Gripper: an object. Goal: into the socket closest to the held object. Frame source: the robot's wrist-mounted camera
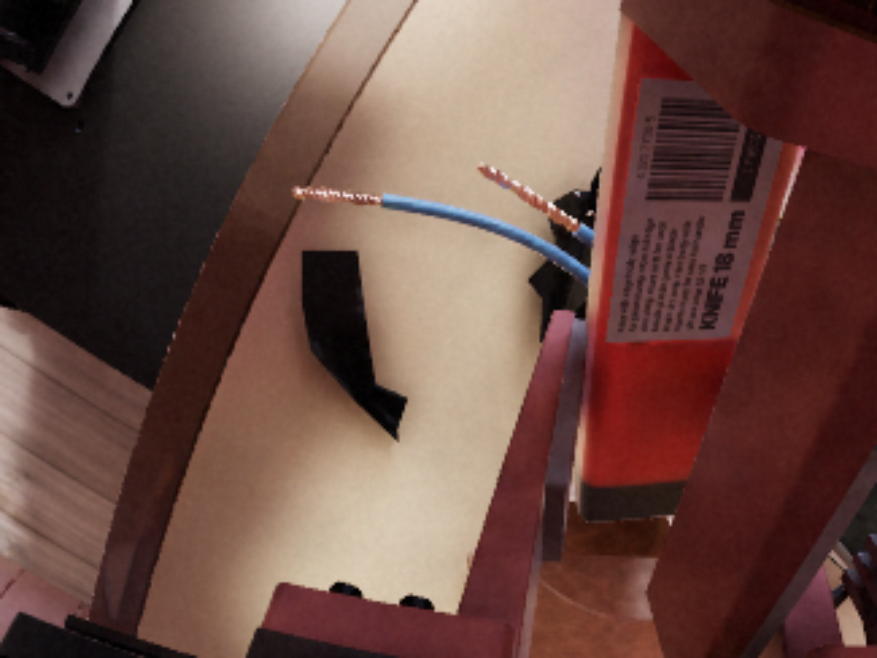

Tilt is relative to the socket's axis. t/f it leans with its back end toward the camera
true
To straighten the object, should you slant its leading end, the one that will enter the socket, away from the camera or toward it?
toward
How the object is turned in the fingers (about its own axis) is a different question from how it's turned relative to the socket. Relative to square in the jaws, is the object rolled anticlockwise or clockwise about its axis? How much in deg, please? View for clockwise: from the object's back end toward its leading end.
13.1 degrees anticlockwise
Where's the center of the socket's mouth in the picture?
(619, 529)
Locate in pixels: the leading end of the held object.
(630, 495)
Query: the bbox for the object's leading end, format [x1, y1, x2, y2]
[572, 465, 689, 527]
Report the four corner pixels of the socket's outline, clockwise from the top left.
(560, 499), (664, 507), (680, 558), (569, 553)
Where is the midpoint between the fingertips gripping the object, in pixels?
(653, 366)
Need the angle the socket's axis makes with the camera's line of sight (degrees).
45.8
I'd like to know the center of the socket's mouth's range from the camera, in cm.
17.0 cm
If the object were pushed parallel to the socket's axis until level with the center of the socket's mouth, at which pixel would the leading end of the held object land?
(618, 523)
